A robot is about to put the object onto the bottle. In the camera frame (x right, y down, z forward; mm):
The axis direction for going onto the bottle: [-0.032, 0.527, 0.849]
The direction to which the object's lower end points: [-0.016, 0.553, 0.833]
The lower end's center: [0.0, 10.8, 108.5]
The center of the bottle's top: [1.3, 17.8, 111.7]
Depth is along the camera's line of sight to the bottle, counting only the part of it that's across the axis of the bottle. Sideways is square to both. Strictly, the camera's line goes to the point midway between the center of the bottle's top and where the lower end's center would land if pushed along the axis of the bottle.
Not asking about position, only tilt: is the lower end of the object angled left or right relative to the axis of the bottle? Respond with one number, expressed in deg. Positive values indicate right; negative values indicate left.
1
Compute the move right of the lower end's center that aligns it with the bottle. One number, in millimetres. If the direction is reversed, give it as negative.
2
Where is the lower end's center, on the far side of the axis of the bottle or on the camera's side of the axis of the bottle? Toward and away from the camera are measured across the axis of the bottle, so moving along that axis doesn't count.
far side
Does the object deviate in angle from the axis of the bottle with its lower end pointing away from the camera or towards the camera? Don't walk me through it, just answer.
towards
